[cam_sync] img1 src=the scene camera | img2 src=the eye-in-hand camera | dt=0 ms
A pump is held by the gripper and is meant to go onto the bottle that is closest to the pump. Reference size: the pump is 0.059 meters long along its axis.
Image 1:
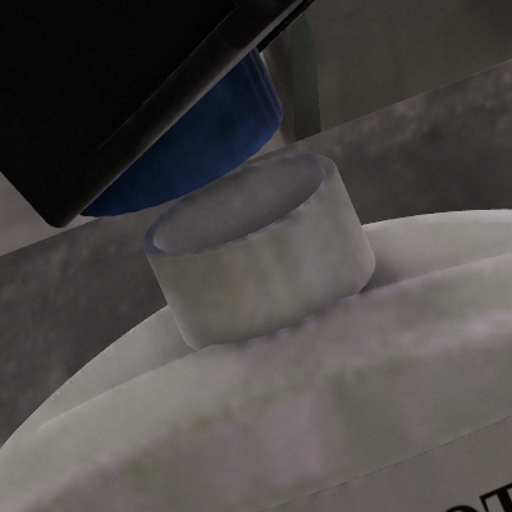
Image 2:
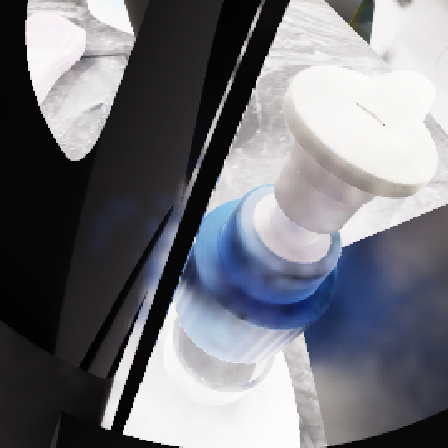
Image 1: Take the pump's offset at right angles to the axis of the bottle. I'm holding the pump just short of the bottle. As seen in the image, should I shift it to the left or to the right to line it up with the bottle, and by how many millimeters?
To the right, 5.0 mm
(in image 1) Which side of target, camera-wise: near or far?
Far.
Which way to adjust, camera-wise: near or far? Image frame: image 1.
Near.
